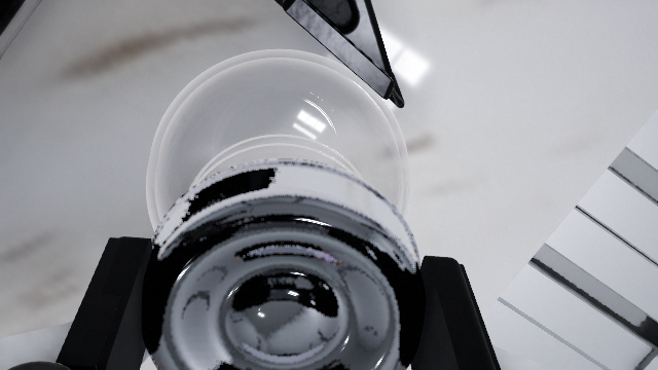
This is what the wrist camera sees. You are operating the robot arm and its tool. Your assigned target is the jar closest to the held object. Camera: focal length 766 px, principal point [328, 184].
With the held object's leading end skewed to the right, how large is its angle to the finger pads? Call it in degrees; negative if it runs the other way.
-1

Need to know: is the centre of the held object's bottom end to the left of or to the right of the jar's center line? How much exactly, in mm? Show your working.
Leading end at [284, 280], jar at [279, 249]
Gap along the axis ≈ 31.6 mm
Pushed straight on, it lands at [284, 219]
Its miss has a component of 4.3 px to the right
Scale that way ≈ 4.29 px/mm
Offset = 4.3 / 4.29 = 1.0 mm
=> Right, 1.0 mm

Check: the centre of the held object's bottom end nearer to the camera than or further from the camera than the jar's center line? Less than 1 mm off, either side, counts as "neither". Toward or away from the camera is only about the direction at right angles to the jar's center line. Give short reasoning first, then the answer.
Leading end at [284, 280], jar at [279, 249]
Gap along the axis ≈ 31.6 mm
Pushed straight on, it lands at [284, 219]
Its miss has a component of 30.8 px nearer to the camera
Scale that way ≈ 3.94 px/mm
Offset = 30.8 / 3.94 = 7.8 mm
=> Nearer

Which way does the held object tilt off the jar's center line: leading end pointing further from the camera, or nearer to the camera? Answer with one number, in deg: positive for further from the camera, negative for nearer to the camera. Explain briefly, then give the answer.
Leading end at [284, 280]
10 mm back along its center line: [284, 312]
If it were straight, that would be at [284, 306]
The difference has a component of 6.2 px further from the camera
At about 4.91 px/mm, that's 6.2 / 4.91 = 1.3 mm
Its rear end leans asin(1.3 / 10) = 7° that way, so its leading end points nearer to the camera
=> -7
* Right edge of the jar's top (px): [381, 249]
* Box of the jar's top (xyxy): [179, 155, 378, 336]
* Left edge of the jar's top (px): [176, 250]
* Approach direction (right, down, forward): [-0.06, -0.33, 0.94]
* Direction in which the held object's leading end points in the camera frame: [-0.05, -0.45, 0.89]
